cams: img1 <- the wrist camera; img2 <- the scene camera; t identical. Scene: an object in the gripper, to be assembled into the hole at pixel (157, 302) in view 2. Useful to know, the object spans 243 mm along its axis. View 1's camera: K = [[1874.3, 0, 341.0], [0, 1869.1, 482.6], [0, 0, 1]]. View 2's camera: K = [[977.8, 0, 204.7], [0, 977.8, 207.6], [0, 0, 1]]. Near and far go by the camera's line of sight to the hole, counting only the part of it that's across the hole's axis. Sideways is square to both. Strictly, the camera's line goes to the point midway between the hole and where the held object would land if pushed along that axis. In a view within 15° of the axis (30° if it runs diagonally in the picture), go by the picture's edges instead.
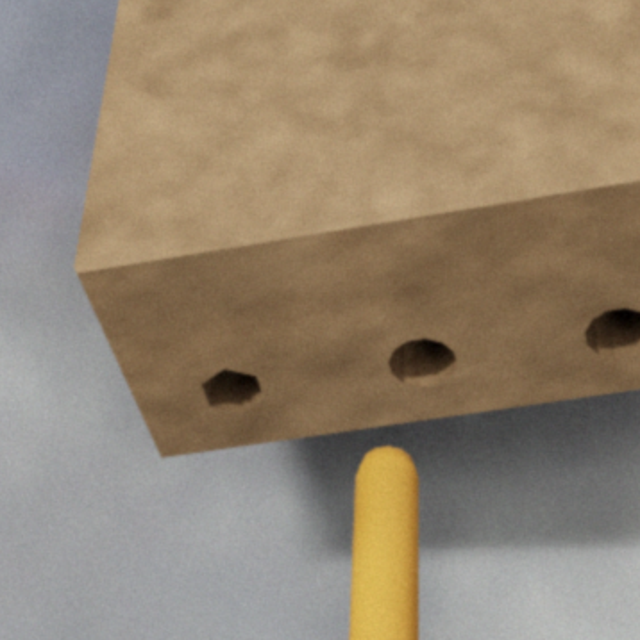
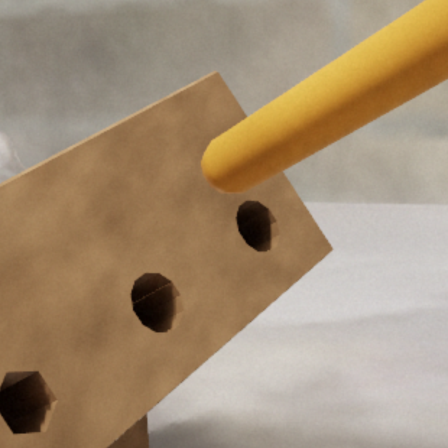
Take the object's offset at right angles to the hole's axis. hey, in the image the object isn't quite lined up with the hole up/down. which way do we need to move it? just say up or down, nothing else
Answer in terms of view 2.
down
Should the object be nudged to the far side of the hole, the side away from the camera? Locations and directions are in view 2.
Yes
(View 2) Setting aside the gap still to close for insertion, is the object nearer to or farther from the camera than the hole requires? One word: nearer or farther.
nearer
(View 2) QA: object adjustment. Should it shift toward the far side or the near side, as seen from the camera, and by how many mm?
Far side, 2.6 mm
